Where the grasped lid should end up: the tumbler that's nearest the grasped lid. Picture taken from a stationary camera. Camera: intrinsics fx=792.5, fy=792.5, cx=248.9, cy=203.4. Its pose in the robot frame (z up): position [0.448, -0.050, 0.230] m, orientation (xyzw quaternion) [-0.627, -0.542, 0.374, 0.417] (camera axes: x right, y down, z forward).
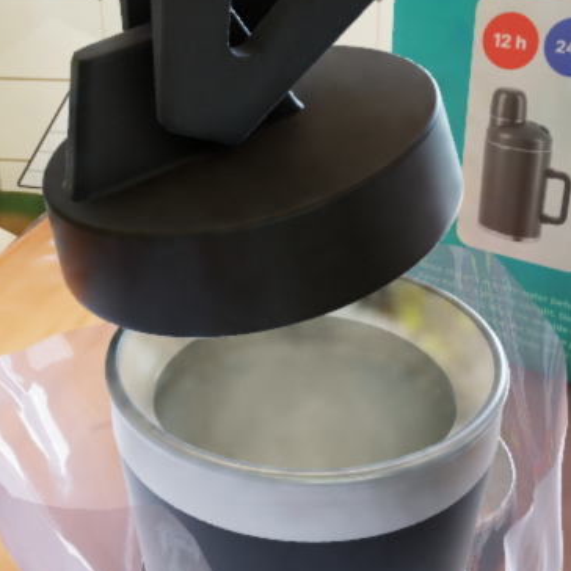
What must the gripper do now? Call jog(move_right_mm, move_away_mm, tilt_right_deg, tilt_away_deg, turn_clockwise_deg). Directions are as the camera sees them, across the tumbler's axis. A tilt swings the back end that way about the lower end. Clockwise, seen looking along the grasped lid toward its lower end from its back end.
jog(8.3, -15.4, 12, 9, 0)
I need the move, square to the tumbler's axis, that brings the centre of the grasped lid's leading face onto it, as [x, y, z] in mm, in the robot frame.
[16.6, 5.6, 0.0]
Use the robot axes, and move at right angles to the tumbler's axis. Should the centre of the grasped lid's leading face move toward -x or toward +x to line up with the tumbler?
+x
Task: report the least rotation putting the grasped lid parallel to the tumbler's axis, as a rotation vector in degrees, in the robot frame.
[-13, -6, 0]
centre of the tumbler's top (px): [303, 341]
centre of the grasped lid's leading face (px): [257, 205]
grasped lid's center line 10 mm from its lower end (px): [244, 158]
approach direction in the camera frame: [0.02, 0.93, 0.37]
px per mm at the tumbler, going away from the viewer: 3.0
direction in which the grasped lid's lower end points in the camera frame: [0.22, 0.84, 0.49]
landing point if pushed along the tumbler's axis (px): [258, 299]
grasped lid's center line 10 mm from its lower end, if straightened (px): [256, 154]
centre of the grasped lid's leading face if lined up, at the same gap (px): [304, 239]
